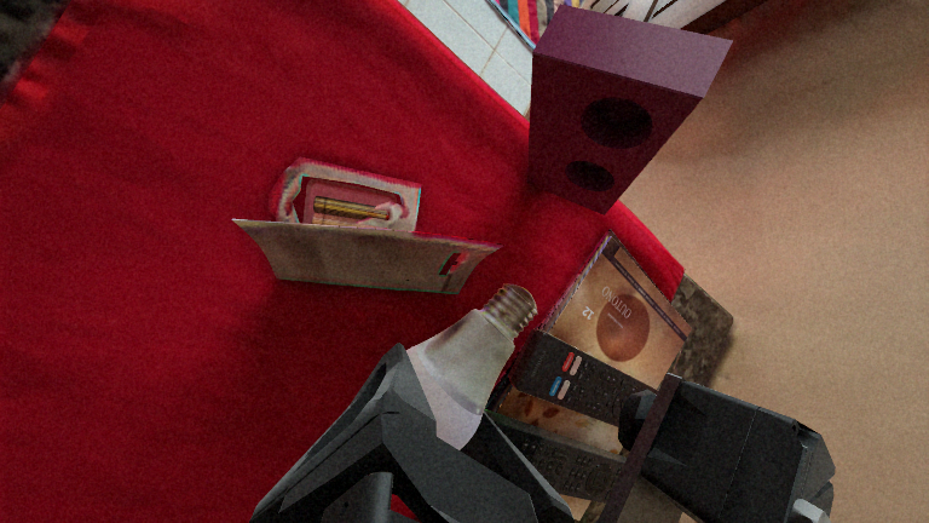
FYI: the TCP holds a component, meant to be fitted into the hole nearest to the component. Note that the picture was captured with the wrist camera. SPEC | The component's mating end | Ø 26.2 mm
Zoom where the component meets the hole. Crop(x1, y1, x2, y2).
crop(310, 90, 690, 470)
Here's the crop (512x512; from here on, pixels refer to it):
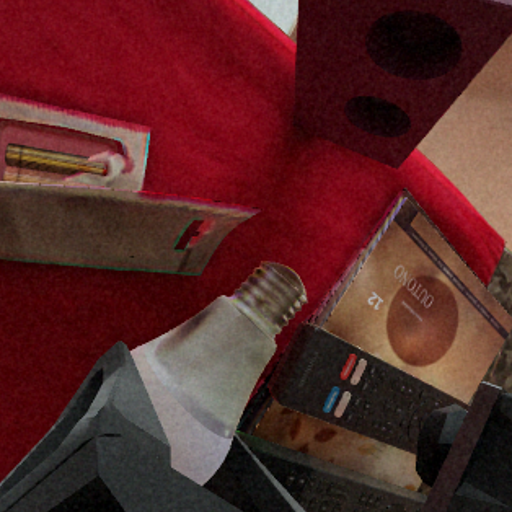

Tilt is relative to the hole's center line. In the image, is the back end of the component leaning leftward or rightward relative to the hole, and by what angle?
Leftward, 13°

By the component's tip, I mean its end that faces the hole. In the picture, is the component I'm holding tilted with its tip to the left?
No

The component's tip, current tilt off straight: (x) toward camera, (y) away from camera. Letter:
y

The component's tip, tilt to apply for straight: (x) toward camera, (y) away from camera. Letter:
x

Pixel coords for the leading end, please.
(292, 271)

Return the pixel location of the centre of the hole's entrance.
(376, 117)

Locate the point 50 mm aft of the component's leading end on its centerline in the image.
(214, 358)

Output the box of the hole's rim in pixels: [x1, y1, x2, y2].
[343, 96, 411, 137]

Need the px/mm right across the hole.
2.3

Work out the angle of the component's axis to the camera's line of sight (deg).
80°

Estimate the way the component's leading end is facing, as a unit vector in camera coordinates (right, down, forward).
[0.68, -0.72, 0.09]

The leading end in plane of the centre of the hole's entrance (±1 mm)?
No

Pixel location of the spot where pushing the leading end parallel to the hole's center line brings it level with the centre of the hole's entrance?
(375, 117)

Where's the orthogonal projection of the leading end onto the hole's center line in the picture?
(292, 272)
